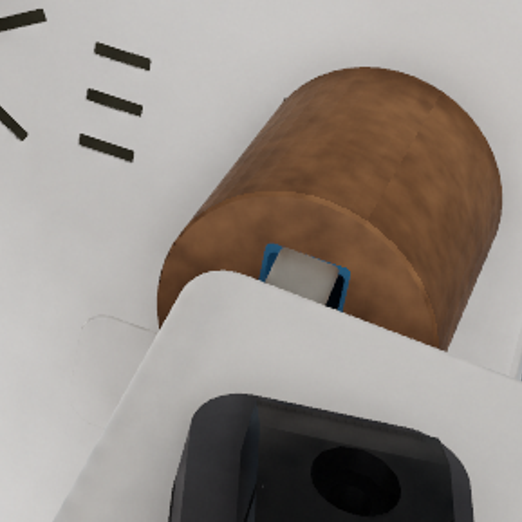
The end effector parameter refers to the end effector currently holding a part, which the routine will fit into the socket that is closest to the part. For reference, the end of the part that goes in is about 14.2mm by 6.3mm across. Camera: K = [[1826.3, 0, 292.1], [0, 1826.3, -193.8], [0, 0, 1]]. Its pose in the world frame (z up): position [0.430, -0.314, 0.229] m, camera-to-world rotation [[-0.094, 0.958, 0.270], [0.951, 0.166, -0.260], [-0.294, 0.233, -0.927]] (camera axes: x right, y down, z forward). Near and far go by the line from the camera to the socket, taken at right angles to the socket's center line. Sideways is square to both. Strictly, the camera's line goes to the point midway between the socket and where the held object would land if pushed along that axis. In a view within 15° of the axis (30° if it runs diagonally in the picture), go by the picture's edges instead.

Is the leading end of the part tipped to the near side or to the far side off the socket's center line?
near side
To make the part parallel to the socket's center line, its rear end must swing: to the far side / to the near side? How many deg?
near side, 3.2 deg
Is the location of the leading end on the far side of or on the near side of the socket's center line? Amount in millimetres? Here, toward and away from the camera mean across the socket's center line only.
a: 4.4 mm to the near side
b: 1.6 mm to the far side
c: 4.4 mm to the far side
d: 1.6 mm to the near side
a
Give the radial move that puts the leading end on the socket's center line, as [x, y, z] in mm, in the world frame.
[4.4, -0.8, 0.0]
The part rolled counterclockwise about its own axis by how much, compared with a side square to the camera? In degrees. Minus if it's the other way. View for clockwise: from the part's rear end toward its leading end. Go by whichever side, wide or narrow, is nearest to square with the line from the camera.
6.0
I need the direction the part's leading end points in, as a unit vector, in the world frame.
[-0.08, -0.05, -1.00]
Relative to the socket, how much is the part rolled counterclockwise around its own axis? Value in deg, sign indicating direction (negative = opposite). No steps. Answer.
-4.5
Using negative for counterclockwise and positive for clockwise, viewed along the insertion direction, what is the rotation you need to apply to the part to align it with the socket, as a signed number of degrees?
-4.5°
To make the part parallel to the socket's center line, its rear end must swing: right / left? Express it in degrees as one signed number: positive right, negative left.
-4.1
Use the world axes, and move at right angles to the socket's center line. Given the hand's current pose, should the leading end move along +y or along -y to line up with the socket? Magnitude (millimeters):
-y, 0.8 mm
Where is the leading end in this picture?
(295, 310)
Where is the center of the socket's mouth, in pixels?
(292, 330)
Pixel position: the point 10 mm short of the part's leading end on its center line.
(268, 368)
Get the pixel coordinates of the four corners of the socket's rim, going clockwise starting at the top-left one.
(269, 250), (345, 276), (315, 409), (241, 382)
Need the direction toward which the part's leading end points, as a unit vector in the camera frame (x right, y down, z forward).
[0.26, -0.31, 0.91]
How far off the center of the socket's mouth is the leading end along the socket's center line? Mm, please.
3.2 mm
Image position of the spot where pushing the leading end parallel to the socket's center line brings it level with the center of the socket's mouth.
(303, 295)
